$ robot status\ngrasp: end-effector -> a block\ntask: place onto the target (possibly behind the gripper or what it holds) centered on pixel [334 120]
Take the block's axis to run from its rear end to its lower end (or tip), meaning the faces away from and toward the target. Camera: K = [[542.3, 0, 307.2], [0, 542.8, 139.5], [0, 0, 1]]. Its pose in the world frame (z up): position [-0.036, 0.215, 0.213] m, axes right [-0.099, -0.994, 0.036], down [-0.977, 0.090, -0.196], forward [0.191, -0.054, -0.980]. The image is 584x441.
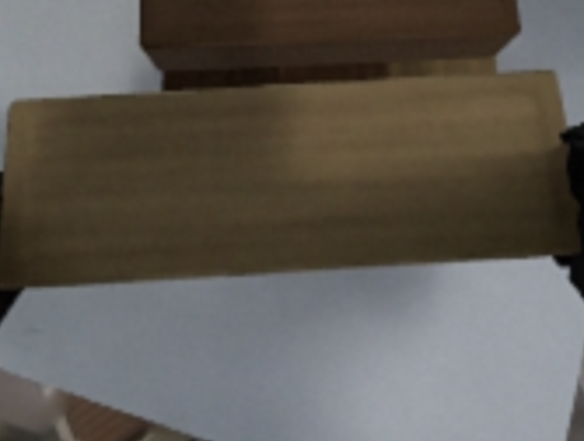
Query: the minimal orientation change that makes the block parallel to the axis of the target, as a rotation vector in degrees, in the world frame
[2, -4, 0]

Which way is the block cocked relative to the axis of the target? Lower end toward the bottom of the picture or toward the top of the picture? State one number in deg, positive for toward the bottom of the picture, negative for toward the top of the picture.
4

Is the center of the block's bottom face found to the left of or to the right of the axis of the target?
Left

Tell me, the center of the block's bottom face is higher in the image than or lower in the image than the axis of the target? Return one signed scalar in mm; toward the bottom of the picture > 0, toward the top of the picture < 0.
16

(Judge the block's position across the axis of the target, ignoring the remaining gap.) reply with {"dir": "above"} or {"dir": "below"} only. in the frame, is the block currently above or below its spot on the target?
{"dir": "below"}

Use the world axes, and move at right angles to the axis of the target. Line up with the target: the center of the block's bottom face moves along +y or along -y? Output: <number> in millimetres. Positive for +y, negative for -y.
-10

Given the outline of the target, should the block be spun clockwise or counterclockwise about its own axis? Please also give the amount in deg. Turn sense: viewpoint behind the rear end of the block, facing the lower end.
1 degree clockwise

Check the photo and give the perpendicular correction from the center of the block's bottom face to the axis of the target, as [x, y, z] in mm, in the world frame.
[15.4, -9.7, 0.0]

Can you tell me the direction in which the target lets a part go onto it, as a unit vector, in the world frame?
[0.00, 0.00, -1.00]

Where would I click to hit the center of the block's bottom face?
[292, 191]

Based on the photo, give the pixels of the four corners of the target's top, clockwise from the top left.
[273, 65], [387, 61], [397, 177], [277, 182]

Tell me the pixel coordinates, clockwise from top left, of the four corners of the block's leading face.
[55, 128], [518, 102], [544, 257], [46, 288]

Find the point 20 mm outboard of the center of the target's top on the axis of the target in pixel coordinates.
[345, 90]

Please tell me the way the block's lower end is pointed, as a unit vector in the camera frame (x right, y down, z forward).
[0.00, 0.26, 0.97]

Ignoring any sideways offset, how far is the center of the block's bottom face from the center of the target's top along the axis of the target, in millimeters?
Hard to tell from nearly end-on: about 19 to 30 mm. A look from the side would help.

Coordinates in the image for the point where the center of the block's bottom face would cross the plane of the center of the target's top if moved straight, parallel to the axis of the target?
[291, 205]
